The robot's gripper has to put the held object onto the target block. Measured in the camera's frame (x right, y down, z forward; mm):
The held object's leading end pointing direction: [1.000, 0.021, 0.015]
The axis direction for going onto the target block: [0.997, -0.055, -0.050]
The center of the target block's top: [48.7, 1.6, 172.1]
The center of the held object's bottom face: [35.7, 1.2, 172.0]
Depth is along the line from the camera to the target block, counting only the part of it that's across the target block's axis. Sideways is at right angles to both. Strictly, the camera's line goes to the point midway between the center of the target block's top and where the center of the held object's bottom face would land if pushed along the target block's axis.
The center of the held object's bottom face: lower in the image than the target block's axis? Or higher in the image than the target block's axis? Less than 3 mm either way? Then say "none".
none
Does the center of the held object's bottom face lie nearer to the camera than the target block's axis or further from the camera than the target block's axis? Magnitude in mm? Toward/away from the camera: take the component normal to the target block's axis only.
1 mm nearer
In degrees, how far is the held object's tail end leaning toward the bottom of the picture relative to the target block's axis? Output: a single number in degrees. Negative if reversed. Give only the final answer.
-4
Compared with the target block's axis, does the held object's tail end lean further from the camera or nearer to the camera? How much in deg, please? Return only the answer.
4° nearer
